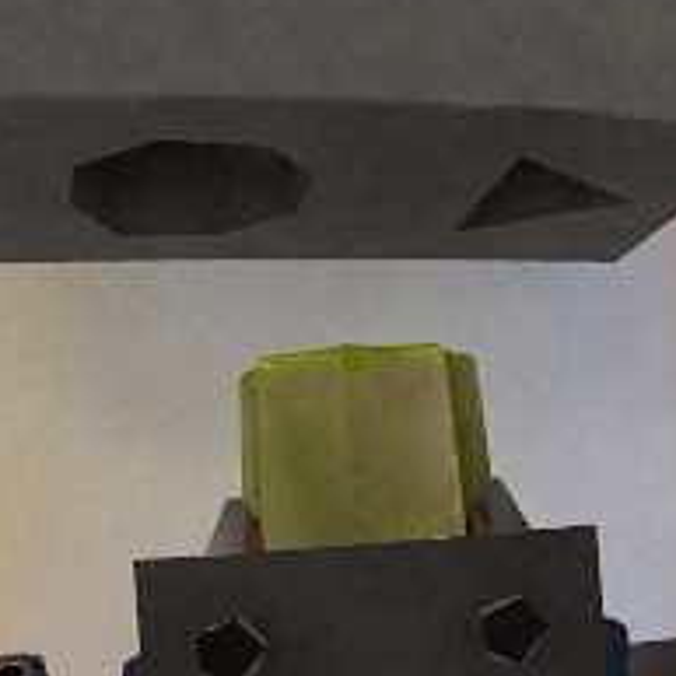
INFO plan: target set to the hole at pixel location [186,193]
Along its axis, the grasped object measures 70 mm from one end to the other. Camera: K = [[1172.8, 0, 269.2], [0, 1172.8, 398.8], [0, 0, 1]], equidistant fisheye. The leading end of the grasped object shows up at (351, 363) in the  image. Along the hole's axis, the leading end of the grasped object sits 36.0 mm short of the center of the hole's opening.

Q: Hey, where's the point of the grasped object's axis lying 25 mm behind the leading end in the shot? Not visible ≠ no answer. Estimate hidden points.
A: (363, 518)

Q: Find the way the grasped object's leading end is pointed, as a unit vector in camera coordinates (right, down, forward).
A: [-0.07, -0.99, 0.13]

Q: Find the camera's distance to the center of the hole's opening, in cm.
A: 21.0 cm

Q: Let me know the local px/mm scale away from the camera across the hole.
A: 2.2

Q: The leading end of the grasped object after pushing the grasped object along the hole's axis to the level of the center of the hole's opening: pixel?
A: (331, 159)

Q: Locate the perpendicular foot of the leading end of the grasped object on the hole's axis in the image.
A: (198, 389)

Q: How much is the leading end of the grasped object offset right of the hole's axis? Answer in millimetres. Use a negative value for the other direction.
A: +25.5

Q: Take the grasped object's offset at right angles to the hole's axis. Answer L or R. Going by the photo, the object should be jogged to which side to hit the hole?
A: L

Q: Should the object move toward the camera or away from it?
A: away

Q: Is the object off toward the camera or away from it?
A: toward

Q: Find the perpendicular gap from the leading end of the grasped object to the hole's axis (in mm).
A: 27.3 mm
